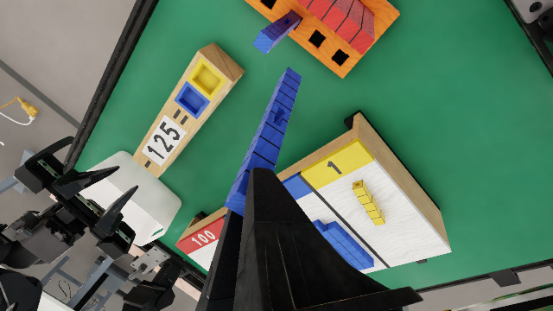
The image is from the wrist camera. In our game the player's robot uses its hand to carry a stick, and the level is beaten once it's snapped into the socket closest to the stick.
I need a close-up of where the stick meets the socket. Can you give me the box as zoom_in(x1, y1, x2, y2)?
zoom_in(240, 10, 370, 140)
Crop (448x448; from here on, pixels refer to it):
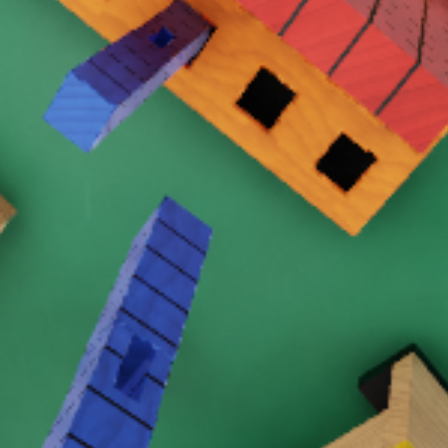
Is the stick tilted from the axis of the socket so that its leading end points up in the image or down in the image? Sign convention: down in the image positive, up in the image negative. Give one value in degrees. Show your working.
Leading end at (173, 234)
50 mm back along its center line: (135, 337)
If it were straight, that would be at (117, 318)
The difference has a component of 17.1 px down in the image
At about 4.55 px/mm, that's 17.1 / 4.55 = 3.8 mm
Its rear end leans asin(3.8 / 50) = 4° that way, so its leading end points up in the image
So: -4
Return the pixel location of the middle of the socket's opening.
(265, 99)
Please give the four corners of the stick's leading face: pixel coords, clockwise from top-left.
(166, 194), (214, 229), (180, 271), (134, 238)
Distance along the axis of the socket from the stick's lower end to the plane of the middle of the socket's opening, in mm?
Unclear from nearly end-on: about 117 to 154 mm. A side view would settle it.
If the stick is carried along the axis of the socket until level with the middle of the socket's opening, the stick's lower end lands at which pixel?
(259, 105)
